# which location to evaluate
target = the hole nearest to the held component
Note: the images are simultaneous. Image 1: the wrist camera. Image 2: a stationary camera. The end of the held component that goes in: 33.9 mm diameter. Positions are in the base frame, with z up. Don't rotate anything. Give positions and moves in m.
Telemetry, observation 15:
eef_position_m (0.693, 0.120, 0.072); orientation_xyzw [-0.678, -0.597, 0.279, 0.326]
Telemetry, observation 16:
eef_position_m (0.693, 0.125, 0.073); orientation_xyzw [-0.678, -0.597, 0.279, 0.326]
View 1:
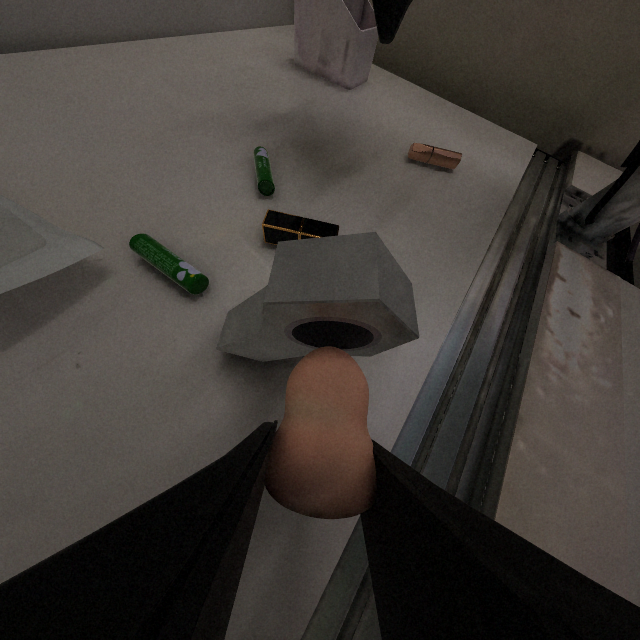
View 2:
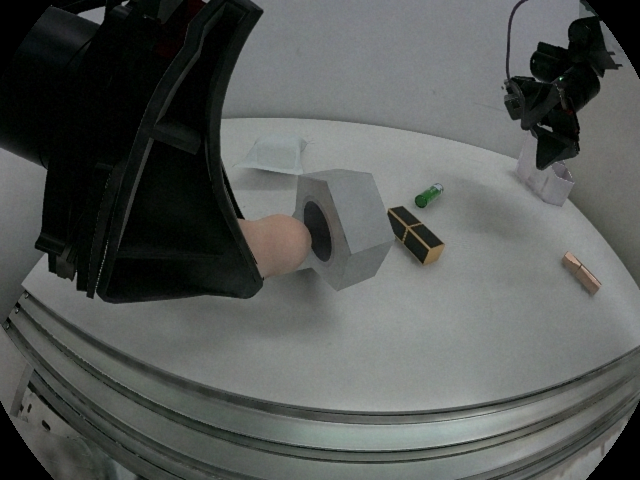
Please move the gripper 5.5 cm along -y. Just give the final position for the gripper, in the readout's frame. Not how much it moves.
(0.693, 0.070, 0.073)

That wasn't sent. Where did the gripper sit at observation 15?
(0.693, 0.120, 0.072)
